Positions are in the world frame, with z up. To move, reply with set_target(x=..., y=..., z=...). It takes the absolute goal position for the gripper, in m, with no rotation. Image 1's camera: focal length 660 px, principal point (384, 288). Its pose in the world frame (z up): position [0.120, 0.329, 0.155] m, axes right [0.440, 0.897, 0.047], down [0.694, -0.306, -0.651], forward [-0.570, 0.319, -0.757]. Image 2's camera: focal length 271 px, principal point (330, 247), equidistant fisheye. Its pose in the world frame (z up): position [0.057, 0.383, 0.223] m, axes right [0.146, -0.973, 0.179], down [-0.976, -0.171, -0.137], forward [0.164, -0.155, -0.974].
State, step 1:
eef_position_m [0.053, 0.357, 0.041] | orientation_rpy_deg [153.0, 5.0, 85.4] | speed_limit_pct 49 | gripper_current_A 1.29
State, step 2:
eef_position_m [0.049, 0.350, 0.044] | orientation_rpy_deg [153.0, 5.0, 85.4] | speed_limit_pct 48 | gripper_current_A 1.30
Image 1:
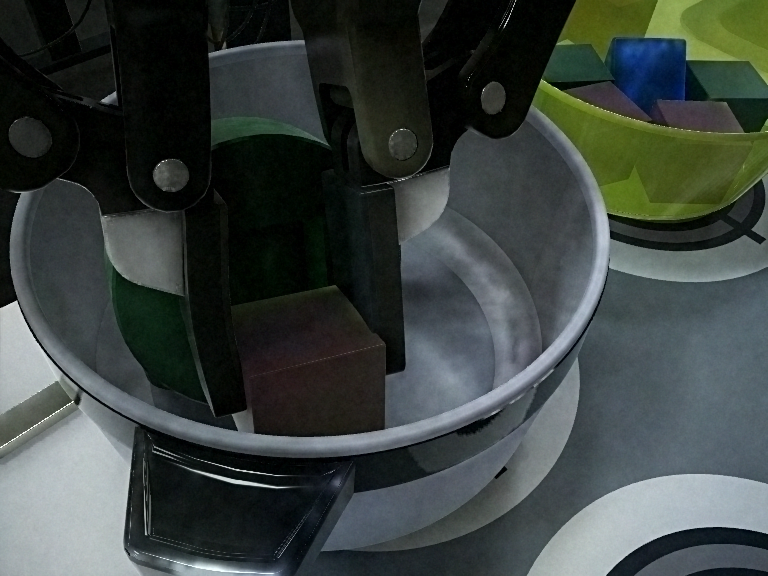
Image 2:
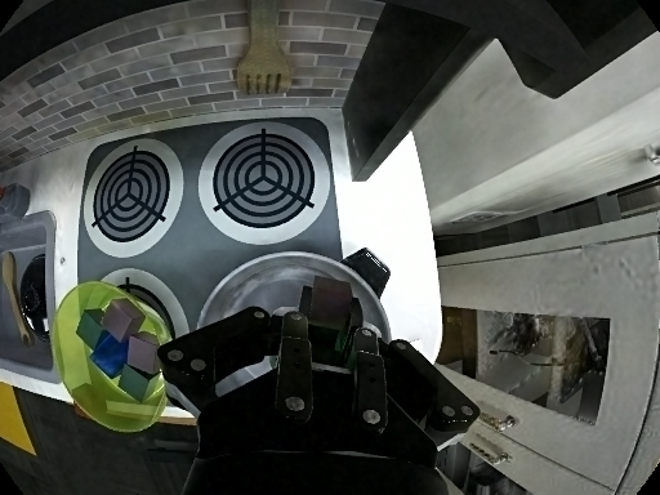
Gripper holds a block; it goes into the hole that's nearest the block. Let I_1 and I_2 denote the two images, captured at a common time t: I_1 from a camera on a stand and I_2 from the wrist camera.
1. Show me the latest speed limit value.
48%

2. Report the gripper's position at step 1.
[0.053, 0.357, 0.041]

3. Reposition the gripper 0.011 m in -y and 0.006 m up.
set_target(x=0.049, y=0.339, z=0.050)
